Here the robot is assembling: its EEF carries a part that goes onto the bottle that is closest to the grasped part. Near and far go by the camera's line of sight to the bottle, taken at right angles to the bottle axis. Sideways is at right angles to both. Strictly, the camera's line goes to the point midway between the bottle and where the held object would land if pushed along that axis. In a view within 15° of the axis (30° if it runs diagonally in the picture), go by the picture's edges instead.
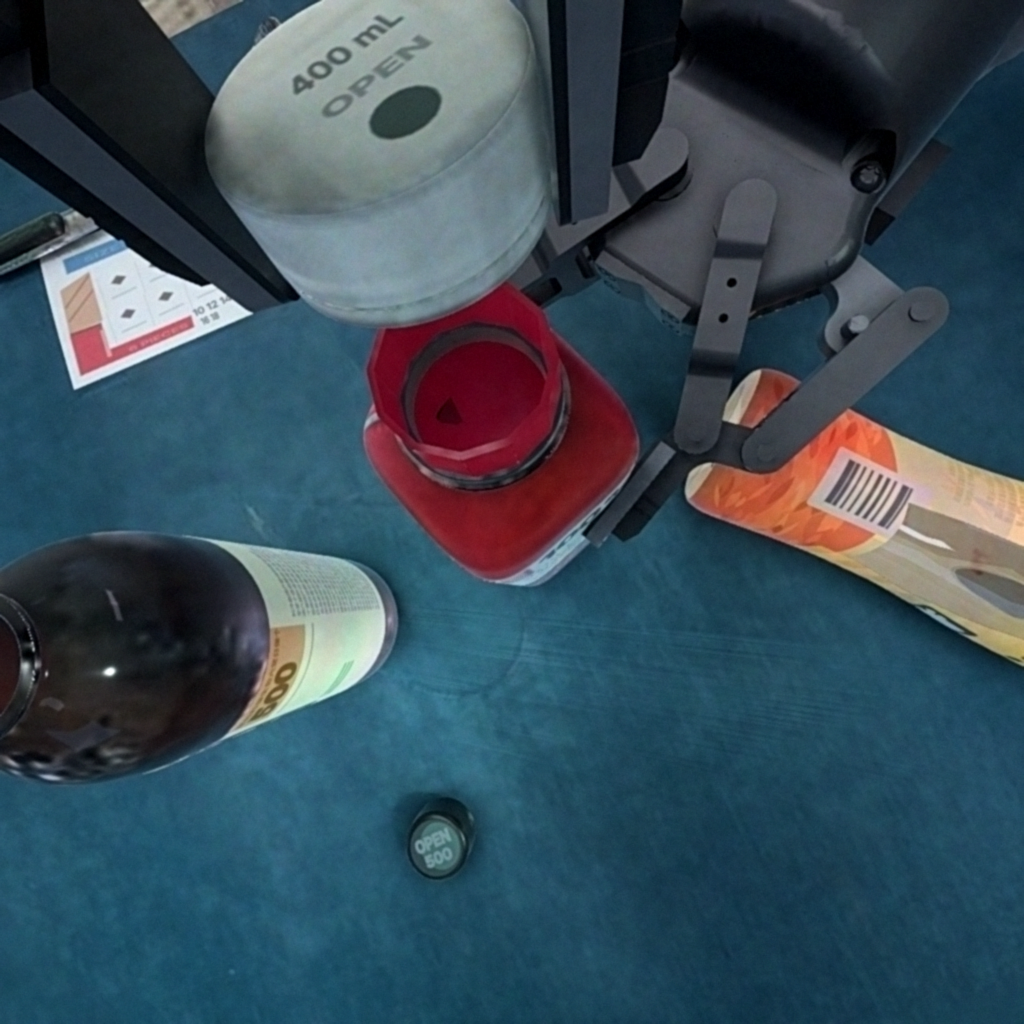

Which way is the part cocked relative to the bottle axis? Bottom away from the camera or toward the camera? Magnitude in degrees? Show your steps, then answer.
Bottom at (413, 214)
10 mm back along its center line: (385, 145)
If it were straight, that would be at (389, 157)
The difference has a component of 14.0 px away from the camera
At about 6.74 px/mm, that's 14.0 / 6.74 = 2.1 mm
Its top leans asin(2.1 / 10) = 12° that way, so its bottom points toward the camera
Final answer: toward, 12°

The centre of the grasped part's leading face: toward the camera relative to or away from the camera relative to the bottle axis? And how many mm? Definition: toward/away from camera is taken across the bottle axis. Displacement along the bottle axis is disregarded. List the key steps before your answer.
Bottom at (413, 214), bottle at (460, 364)
Gap along the axis ≈ 19.8 mm
Pushed straight on, it lands at (446, 291)
Its miss has a component of 72.2 px away from the camera
Scale that way ≈ 5.09 px/mm
Offset = 72.2 / 5.09 = 14.2 mm
Final answer: away, 14.2 mm

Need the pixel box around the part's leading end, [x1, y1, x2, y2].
[286, 115, 552, 329]

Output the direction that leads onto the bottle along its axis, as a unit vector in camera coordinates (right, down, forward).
[0.12, 0.14, 0.98]

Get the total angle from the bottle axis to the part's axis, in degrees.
12°
